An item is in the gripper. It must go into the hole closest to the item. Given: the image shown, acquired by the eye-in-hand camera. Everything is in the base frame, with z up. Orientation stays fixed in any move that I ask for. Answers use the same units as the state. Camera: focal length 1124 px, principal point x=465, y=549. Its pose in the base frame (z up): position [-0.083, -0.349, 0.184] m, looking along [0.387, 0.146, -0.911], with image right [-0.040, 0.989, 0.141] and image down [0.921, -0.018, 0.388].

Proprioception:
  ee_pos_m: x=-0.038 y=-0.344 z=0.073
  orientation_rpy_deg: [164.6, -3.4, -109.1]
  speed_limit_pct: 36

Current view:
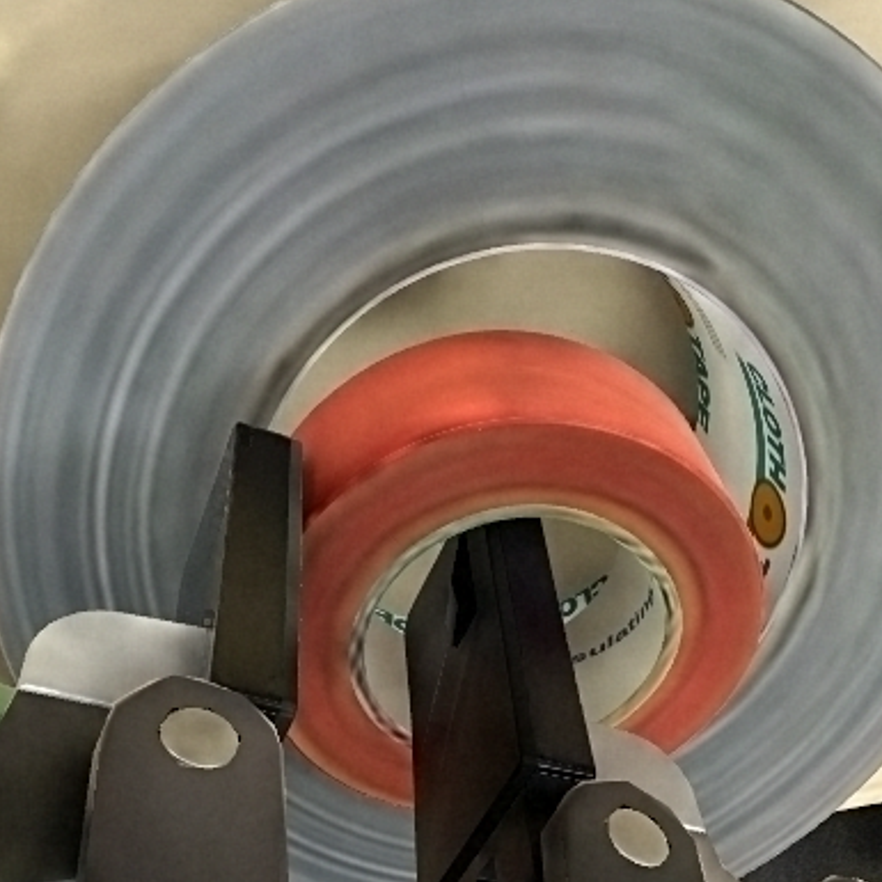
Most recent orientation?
[164.6, -3.4, -109.1]
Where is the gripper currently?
x=-0.038 y=-0.344 z=0.073
